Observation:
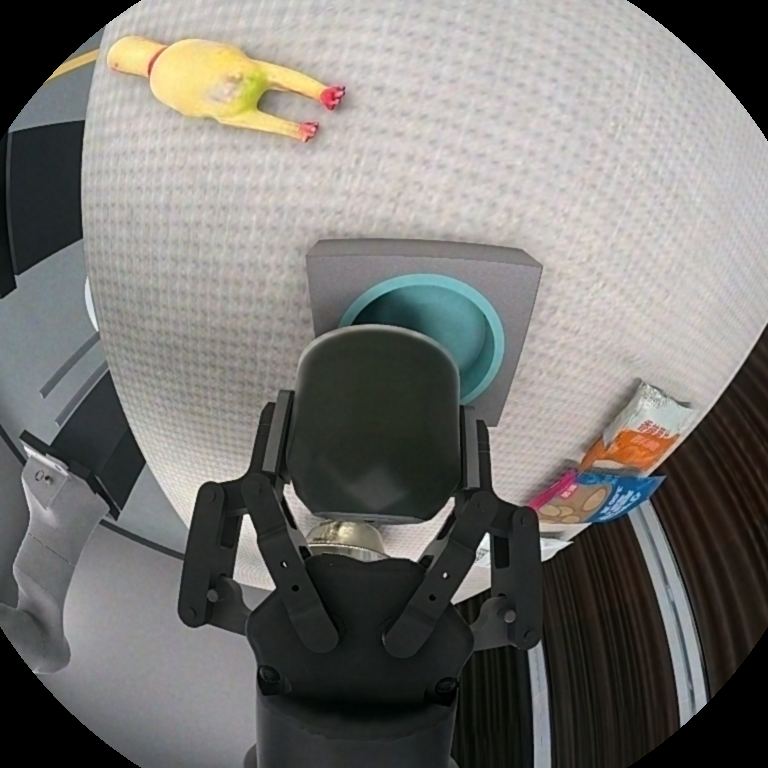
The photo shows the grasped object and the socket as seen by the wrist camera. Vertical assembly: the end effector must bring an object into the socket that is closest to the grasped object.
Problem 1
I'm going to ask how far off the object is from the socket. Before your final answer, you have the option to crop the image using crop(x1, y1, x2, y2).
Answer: crop(240, 200, 660, 620)
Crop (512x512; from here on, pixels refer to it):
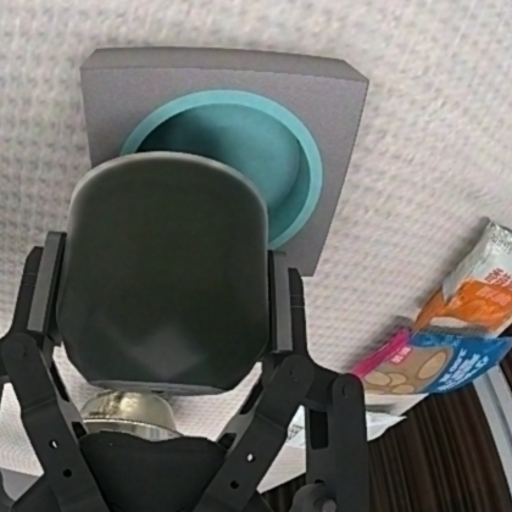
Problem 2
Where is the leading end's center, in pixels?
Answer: [168, 216]
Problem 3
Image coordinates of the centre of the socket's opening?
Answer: [219, 190]
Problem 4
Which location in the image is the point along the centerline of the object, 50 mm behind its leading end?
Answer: [161, 344]
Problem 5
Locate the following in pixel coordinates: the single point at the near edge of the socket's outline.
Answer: [219, 103]
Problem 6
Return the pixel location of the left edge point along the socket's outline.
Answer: [126, 194]
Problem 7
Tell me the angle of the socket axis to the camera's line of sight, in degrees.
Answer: 34.9 degrees
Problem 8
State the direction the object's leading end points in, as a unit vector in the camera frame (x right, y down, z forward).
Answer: [0.04, -0.86, 0.50]
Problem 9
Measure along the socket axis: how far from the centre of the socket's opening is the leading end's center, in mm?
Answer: 14.7 mm
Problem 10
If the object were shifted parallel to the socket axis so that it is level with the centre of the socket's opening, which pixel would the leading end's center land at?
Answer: [169, 194]
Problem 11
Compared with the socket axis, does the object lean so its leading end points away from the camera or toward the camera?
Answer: Toward
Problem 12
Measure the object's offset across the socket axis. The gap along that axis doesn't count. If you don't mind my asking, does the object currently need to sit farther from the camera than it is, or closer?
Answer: closer
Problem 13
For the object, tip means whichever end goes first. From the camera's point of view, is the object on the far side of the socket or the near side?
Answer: The far side
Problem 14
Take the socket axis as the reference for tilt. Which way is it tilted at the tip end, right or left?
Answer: right
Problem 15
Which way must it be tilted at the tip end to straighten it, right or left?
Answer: left
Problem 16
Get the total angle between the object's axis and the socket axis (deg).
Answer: 20.2 degrees
